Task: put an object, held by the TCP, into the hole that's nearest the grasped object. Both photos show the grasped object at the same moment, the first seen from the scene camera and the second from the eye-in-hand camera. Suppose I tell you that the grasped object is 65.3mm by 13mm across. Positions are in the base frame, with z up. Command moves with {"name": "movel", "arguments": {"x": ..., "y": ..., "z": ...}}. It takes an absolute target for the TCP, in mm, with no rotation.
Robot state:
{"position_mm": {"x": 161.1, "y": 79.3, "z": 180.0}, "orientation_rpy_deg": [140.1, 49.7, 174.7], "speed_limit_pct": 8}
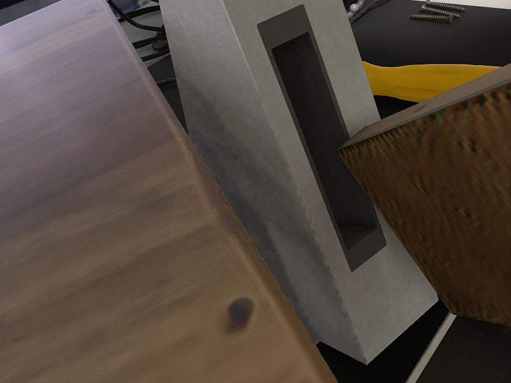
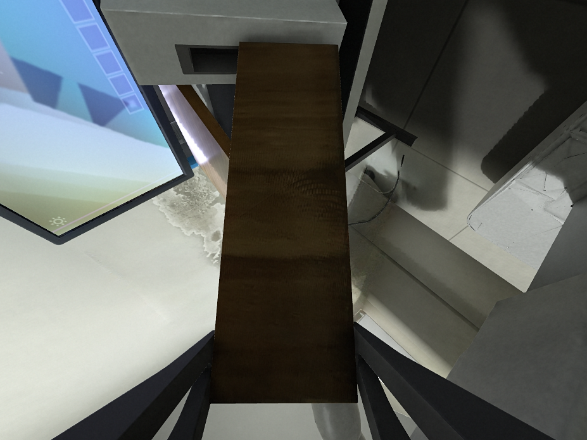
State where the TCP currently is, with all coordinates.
{"x": 161.1, "y": 79.3, "z": 180.0}
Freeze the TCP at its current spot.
{"name": "movel", "arguments": {"x": 161.1, "y": 79.3, "z": 180.0}}
